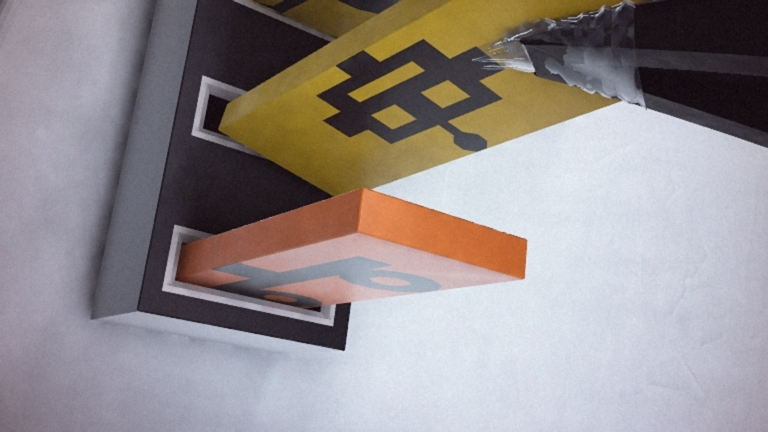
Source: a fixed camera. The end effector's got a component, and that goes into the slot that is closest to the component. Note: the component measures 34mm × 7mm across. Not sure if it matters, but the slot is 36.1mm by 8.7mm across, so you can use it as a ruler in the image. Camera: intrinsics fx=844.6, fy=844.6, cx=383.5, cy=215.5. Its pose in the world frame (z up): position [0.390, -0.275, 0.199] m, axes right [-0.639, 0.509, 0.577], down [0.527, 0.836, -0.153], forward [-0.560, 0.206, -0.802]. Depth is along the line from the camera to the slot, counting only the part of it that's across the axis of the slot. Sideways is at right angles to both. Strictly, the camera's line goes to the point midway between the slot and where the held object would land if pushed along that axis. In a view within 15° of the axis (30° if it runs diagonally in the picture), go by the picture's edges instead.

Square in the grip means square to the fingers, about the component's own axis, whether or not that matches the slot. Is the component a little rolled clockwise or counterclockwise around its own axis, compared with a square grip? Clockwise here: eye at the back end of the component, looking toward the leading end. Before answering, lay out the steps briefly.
Across its leading end, its midline runs from (222, 116) to (344, 188)
Square in the fingers, that would run from (218, 129) to (346, 176)
So it's rolled about 10° clockwise
Final answer: Clockwise

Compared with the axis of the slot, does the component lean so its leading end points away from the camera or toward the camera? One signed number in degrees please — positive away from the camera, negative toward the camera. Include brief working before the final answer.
If it were straight, the component would be seen about 32° from end-on
It's seen about 37° from end-on
Its back end leans 37 - 32 = 5° away from the camera, so its leading end points toward the camera
Final answer: -5

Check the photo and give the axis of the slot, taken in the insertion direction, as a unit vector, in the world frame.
[0.00, 0.00, -1.00]

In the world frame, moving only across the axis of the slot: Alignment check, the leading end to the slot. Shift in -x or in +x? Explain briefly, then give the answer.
Move down in the image ≈ -4.7 mm, along [0.14, 0.99, 0.00]
Move away from the camera ≈ 3.9 mm, along [-0.99, 0.14, 0.00]
x: -4.7 × 0.14 + 3.9 × -0.99 = -4.5 mm
Final answer: -x

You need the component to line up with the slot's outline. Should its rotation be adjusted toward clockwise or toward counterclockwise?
It should be adjusted toward counterclockwise.

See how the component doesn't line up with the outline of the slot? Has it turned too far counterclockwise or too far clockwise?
clockwise

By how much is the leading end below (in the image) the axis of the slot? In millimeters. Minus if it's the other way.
4.7

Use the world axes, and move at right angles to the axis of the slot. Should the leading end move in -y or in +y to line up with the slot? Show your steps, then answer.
Move down in the image ≈ -4.7 mm, along [0.14, 0.99, 0.00]
Move away from the camera ≈ 3.9 mm, along [-0.99, 0.14, 0.00]
y: -4.7 × 0.99 + 3.9 × 0.14 = -4.1 mm
Final answer: -y

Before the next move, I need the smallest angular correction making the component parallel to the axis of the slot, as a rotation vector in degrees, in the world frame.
[0, 5, 0]

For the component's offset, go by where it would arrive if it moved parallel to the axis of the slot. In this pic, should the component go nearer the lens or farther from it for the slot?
Farther

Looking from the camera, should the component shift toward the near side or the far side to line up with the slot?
Far side

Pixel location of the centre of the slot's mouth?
(280, 133)

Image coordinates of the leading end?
(285, 154)

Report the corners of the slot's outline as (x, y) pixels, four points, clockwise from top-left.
(208, 86), (351, 136), (346, 176), (200, 130)

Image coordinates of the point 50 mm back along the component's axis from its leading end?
(438, 84)

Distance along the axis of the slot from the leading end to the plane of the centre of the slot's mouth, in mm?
4.5 mm

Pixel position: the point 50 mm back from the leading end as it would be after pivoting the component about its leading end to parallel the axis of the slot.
(423, 93)
